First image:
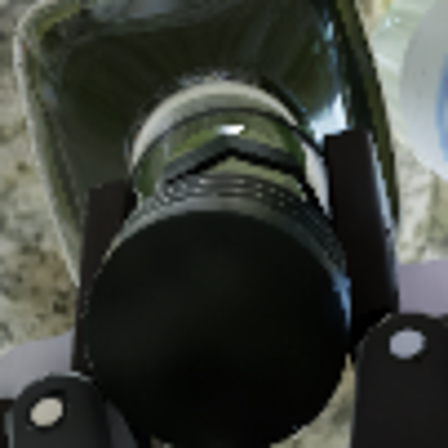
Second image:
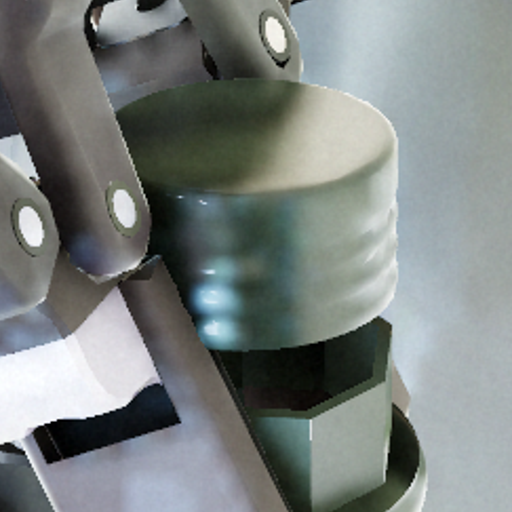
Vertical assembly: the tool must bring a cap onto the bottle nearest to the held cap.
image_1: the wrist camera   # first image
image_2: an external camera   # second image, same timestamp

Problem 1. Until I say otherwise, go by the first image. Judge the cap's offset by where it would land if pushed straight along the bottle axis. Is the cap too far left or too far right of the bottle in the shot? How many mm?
Left, 2 mm
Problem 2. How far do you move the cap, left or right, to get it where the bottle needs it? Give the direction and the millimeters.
2 mm right
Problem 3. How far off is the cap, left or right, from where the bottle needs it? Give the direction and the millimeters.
2 mm left
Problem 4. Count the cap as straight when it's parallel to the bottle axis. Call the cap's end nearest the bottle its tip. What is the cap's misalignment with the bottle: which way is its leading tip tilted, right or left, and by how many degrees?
Right, 8.2 degrees
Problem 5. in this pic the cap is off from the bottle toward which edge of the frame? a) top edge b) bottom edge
b
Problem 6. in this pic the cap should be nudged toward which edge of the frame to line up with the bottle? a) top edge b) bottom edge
a
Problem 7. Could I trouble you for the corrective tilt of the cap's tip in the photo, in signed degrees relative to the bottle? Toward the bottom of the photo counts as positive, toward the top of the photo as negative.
+6.0°
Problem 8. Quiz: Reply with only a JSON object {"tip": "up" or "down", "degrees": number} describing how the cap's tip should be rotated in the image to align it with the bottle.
{"tip": "down", "degrees": 6.0}
